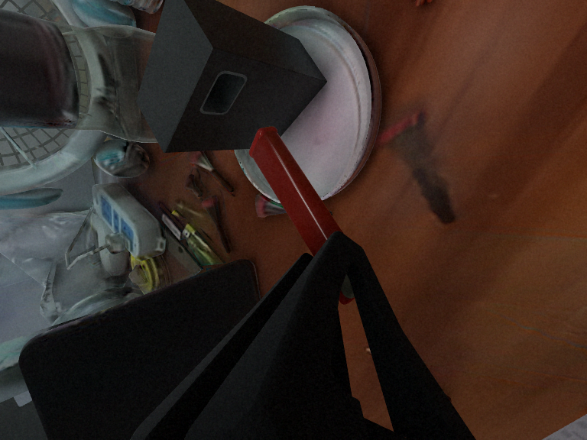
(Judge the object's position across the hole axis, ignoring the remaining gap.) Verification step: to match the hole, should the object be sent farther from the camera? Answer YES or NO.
NO

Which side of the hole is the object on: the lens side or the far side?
the far side

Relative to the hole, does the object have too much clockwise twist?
No.

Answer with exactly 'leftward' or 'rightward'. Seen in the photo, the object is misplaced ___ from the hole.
rightward

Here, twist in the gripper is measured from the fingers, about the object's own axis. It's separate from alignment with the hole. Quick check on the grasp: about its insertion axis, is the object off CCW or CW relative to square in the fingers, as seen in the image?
CCW

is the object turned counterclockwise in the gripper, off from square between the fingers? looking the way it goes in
yes

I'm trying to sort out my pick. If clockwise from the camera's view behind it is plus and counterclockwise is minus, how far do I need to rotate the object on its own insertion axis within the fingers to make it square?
16°

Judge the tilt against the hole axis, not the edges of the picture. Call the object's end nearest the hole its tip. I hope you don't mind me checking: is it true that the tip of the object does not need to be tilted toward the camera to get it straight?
No

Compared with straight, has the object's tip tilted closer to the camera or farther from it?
Farther from the camera.

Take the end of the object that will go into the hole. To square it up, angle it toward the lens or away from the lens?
Toward the lens
